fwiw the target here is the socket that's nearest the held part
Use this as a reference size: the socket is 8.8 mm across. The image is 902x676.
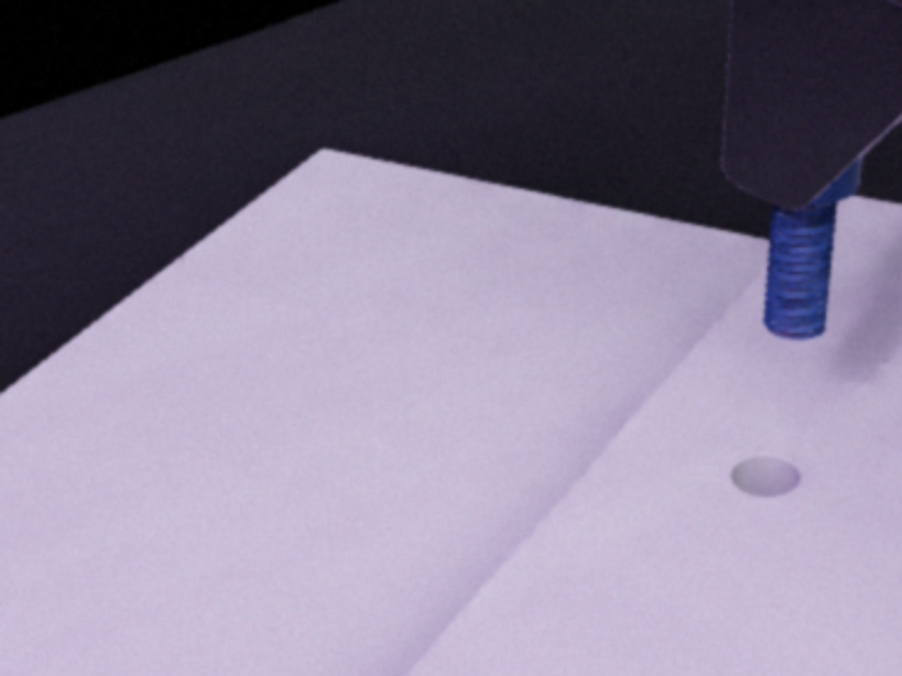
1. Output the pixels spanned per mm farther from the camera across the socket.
4.6
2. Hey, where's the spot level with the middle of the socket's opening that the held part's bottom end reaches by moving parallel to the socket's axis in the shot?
(788, 444)
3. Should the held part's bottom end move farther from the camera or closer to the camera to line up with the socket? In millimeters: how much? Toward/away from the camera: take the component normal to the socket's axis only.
Closer, 7.1 mm
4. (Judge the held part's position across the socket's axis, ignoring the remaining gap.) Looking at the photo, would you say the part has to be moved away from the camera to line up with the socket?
No
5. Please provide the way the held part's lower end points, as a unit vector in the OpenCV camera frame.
[0.10, 0.84, 0.53]
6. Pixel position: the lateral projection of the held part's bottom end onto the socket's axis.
(769, 356)
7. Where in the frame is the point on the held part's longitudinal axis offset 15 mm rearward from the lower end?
(802, 222)
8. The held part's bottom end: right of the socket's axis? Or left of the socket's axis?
Right
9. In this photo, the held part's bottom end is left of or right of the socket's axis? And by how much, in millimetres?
Right, 2.8 mm
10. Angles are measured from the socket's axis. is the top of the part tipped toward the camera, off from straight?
no
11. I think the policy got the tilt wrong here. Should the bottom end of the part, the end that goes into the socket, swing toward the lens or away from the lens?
away
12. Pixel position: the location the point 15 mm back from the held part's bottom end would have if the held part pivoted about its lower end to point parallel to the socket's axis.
(798, 227)
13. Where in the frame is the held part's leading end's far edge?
(794, 311)
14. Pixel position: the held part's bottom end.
(793, 326)
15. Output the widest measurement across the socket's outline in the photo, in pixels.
67 px
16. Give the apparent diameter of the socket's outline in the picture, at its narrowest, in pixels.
40 px
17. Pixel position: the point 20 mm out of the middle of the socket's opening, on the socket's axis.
(769, 354)
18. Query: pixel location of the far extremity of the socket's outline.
(766, 455)
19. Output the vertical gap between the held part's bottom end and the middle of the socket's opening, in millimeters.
19.8 mm
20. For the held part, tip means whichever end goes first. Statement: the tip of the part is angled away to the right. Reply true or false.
false
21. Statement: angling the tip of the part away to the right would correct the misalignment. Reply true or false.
true
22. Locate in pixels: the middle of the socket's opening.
(765, 475)
